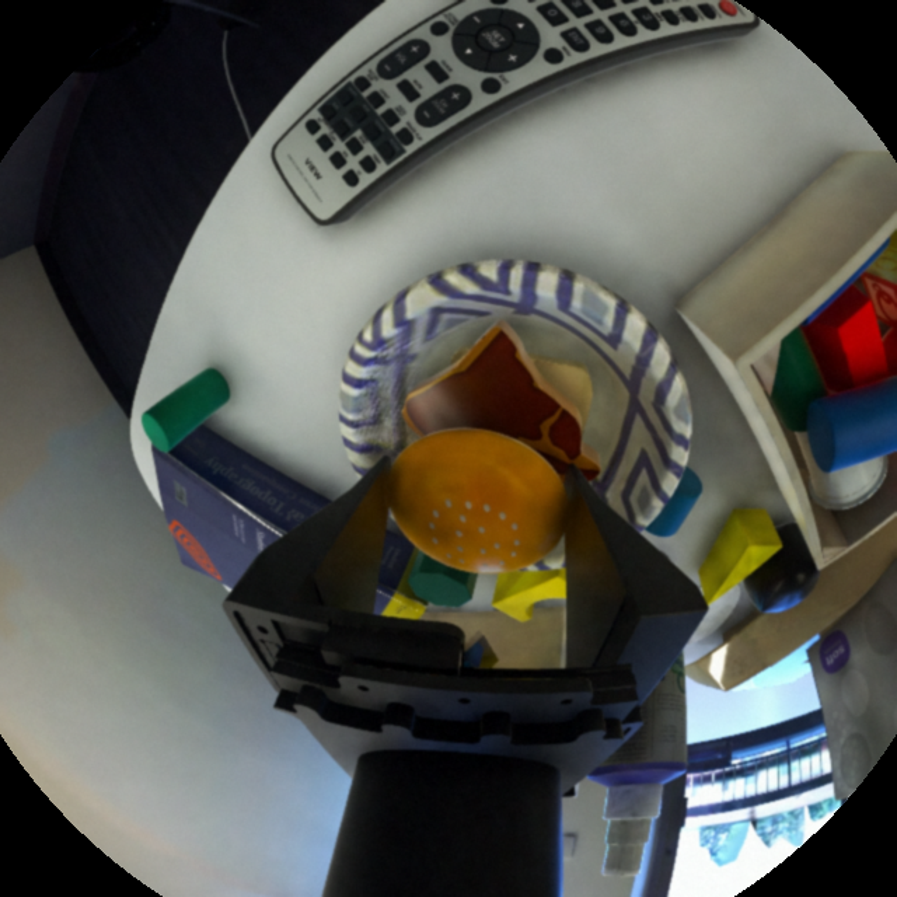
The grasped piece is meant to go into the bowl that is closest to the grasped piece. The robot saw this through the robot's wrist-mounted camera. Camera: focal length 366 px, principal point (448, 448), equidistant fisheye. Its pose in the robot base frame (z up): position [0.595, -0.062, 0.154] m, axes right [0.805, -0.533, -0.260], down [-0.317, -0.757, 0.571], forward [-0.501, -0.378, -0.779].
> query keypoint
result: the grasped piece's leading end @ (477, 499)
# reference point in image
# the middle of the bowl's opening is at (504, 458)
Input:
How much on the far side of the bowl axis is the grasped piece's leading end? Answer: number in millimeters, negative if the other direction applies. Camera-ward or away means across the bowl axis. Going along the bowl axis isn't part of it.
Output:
16.3
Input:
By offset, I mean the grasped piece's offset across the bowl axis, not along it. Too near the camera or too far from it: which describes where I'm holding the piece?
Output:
Too far from it.
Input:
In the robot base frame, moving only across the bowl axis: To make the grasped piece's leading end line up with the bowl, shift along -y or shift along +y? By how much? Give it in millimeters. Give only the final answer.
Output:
+y, 8.3 mm
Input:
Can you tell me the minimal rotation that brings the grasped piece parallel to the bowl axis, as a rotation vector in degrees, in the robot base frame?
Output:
[-1, 0, 0]
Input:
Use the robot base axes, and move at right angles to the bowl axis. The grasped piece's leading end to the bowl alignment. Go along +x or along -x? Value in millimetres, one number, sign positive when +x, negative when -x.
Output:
15.4
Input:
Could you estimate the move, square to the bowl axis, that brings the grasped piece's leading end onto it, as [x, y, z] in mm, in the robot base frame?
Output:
[15.4, 8.3, 0.0]
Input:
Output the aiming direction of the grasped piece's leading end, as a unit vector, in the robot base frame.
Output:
[-0.01, 0.02, -1.00]
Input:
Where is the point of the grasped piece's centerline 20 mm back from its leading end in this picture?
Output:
(467, 536)
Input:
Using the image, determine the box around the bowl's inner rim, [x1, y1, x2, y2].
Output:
[352, 291, 671, 562]
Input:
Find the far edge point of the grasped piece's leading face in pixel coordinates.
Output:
(464, 549)
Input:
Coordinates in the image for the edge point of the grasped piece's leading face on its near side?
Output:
(495, 428)
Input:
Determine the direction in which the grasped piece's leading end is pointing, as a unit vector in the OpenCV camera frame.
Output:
[0.24, -0.59, 0.77]
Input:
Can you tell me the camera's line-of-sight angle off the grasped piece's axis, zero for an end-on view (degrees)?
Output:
45 degrees
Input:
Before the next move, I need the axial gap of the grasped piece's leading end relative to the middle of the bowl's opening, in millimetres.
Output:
9.6 mm
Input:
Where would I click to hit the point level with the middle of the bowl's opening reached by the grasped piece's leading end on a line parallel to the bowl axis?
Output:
(482, 484)
